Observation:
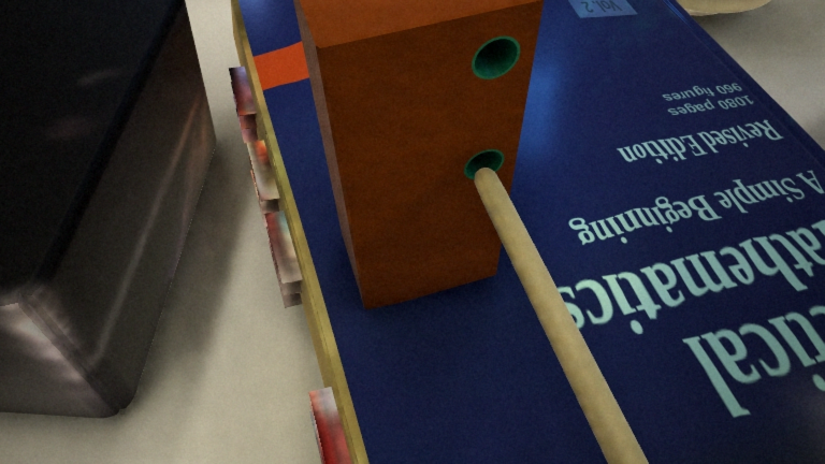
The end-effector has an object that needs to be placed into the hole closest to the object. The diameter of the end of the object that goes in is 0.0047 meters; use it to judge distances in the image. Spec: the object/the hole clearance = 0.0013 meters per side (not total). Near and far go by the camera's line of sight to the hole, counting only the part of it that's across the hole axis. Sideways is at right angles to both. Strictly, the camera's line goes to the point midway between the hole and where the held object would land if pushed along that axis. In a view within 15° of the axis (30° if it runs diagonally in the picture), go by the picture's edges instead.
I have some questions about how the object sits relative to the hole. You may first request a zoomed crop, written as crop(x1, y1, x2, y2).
crop(400, 90, 600, 290)
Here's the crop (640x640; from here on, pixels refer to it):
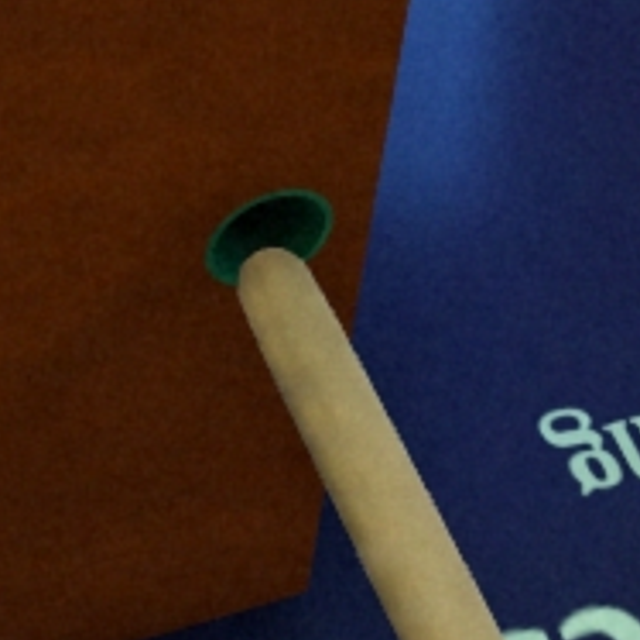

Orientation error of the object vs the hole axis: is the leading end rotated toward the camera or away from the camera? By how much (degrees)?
1.2° away

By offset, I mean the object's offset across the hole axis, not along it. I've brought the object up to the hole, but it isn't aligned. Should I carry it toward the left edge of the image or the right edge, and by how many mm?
The right edge, 1.0 mm

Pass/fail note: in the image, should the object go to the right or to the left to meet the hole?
To the right

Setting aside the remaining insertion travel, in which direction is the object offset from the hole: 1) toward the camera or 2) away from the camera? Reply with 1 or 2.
1
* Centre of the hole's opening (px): (269, 238)
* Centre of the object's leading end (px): (264, 267)
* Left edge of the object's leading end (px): (231, 284)
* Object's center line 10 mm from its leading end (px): (329, 395)
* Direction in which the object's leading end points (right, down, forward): [-0.29, -0.77, 0.57]
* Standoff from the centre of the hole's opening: 4.2 mm
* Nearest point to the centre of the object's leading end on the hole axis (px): (295, 289)
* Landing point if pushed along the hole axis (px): (239, 215)
